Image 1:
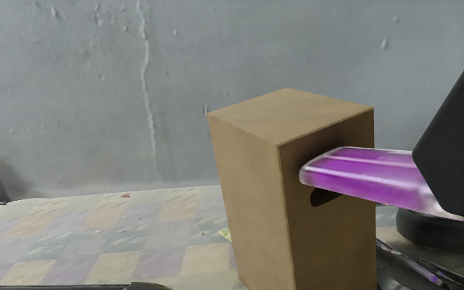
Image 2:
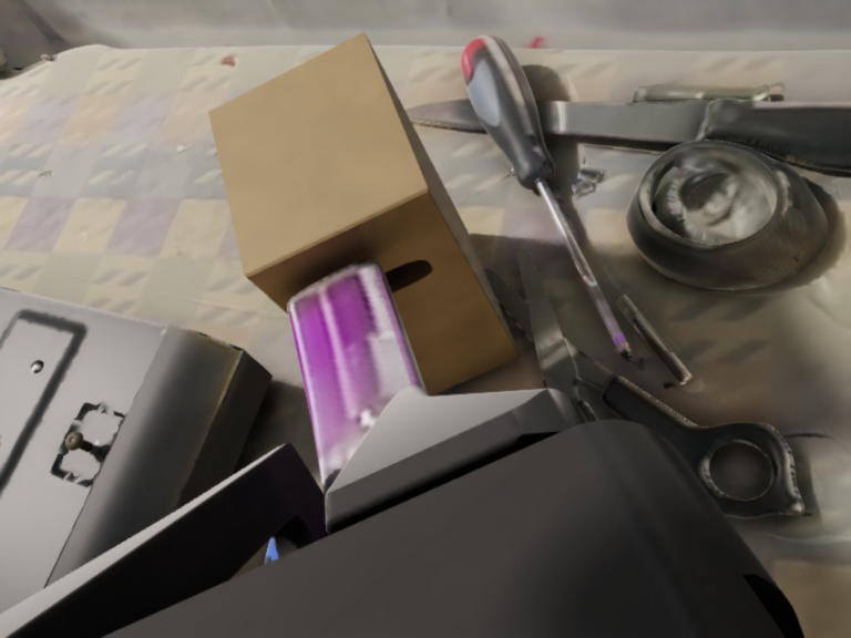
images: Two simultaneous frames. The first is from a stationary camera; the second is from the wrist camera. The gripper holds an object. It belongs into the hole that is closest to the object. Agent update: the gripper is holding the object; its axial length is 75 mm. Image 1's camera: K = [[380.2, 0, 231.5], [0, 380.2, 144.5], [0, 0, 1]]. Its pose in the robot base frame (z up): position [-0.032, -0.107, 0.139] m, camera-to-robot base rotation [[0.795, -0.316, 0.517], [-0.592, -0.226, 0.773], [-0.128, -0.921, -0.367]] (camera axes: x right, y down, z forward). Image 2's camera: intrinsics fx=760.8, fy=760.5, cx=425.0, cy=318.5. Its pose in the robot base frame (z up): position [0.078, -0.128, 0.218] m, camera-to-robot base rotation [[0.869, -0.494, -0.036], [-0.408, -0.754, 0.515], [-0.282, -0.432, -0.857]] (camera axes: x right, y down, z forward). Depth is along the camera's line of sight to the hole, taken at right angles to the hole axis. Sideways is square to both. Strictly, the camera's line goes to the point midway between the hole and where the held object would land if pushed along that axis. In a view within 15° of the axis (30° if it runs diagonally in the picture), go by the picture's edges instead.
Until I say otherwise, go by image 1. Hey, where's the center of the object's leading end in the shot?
(323, 164)
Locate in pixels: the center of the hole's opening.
(336, 187)
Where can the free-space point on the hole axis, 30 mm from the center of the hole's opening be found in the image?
(406, 222)
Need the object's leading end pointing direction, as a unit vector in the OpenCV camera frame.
[-0.47, -0.05, 0.88]
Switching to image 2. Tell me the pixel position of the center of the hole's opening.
(383, 285)
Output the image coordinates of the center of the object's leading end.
(333, 285)
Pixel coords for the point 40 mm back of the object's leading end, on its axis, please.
(368, 426)
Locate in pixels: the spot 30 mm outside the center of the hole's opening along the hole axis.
(419, 393)
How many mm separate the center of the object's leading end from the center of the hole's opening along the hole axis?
4 mm
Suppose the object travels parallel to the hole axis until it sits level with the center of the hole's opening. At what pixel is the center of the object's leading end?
(329, 272)
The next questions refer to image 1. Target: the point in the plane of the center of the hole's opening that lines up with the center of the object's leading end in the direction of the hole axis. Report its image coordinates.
(316, 161)
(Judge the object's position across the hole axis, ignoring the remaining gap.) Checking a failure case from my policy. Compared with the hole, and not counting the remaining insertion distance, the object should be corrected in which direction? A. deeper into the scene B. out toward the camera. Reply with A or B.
A
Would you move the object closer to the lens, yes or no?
No
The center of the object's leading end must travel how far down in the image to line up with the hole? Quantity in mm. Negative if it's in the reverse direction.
+5
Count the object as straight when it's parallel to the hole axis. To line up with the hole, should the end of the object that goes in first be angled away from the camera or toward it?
toward
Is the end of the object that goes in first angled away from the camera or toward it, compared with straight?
away
